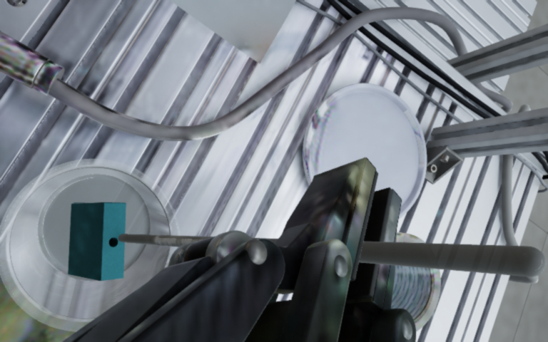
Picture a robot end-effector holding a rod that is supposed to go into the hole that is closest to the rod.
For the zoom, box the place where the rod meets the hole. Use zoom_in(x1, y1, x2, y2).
zoom_in(80, 170, 180, 270)
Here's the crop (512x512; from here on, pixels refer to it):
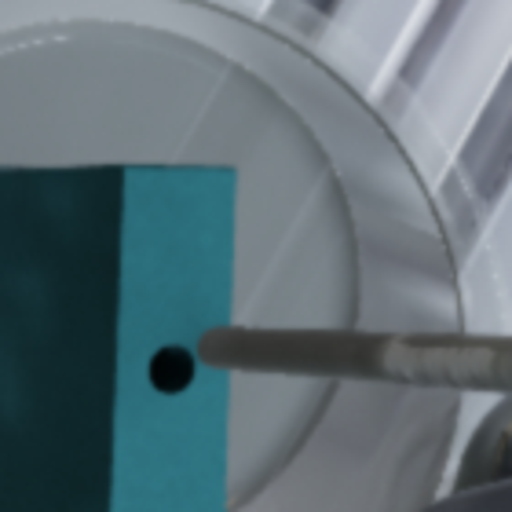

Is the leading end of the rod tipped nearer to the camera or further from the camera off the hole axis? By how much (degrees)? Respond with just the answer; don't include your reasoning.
Further, 13°

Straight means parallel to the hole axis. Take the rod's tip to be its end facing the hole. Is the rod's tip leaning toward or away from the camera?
It's leaning away from the camera.

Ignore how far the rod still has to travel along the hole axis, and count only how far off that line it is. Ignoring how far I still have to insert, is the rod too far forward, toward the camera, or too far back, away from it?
It's too far back.

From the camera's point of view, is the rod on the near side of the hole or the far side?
The far side.
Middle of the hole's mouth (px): [172, 369]
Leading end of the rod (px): [212, 347]
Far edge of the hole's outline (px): [195, 371]
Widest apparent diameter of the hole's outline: 51 px
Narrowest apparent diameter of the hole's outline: 45 px
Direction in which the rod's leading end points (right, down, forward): [-0.59, 0.11, 0.80]
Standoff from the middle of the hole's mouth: 1.3 mm
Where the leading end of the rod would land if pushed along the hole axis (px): [207, 347]
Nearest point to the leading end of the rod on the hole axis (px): [177, 370]
